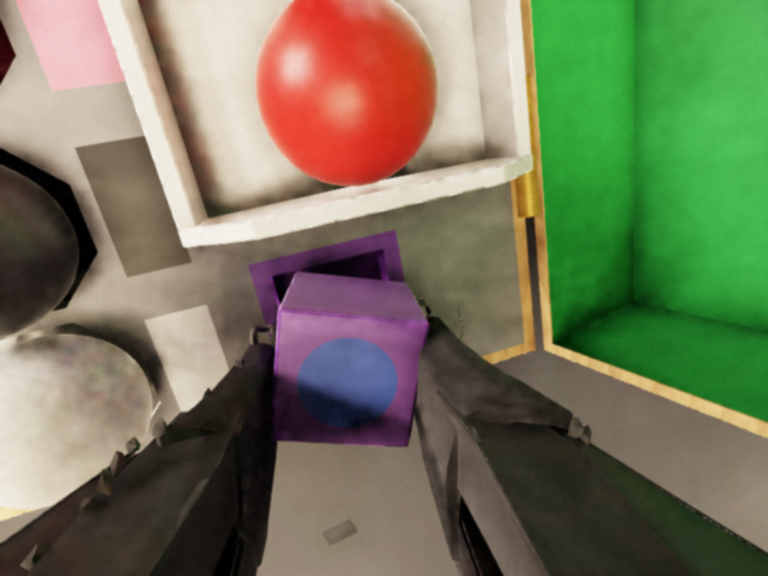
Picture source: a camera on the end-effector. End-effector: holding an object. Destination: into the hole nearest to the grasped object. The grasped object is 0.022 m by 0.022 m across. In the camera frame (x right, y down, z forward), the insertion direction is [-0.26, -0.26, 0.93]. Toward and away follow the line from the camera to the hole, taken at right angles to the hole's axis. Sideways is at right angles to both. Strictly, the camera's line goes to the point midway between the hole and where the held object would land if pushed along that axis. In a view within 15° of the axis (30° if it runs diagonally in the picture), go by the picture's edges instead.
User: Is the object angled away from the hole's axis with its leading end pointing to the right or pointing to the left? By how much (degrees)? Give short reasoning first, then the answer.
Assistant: Leading end at (347, 329)
20 mm back along its center line: (347, 377)
If it were straight, that would be at (368, 373)
The difference has a component of 20.6 px to the left
At about 6.52 px/mm, that's 20.6 / 6.52 = 3.2 mm
Its rear end leans asin(3.2 / 20) = 9° that way, so its leading end points to the right
So: Right, 9°
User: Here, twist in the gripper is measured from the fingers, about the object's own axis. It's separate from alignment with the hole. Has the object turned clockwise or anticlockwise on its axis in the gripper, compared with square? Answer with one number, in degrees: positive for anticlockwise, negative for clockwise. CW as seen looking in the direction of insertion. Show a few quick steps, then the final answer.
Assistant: Across its leading end, its midline runs from (291, 324) to (400, 333)
Square in the fingers, that would run from (291, 332) to (401, 325)
So it's rolled about 9° clockwise
So: -9
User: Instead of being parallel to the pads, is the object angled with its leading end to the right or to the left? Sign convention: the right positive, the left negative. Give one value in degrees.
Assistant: 0
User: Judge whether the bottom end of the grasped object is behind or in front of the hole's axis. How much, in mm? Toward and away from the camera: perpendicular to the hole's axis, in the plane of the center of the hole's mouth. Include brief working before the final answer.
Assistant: Leading end at (347, 329), hole at (340, 315)
Gap along the axis ≈ 9.6 mm
Pushed straight in, it lands at (339, 314)
Its miss has a component of 2.1 px toward the viewer
Scale that way ≈ 4.18 px/mm
Offset = 2.1 / 4.18 = 0.5 mm
So: In front, 0.5 mm
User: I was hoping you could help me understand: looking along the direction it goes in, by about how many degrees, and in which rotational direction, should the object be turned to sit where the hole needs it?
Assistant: 17° counterclockwise
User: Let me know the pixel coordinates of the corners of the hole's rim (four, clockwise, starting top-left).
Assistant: (269, 276), (385, 249), (402, 350), (297, 380)
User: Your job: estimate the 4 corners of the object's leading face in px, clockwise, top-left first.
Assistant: (295, 270), (408, 282), (393, 381), (287, 374)
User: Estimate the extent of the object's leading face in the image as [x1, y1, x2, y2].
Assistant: [287, 270, 408, 381]
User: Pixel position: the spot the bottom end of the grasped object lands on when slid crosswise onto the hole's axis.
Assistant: (347, 331)
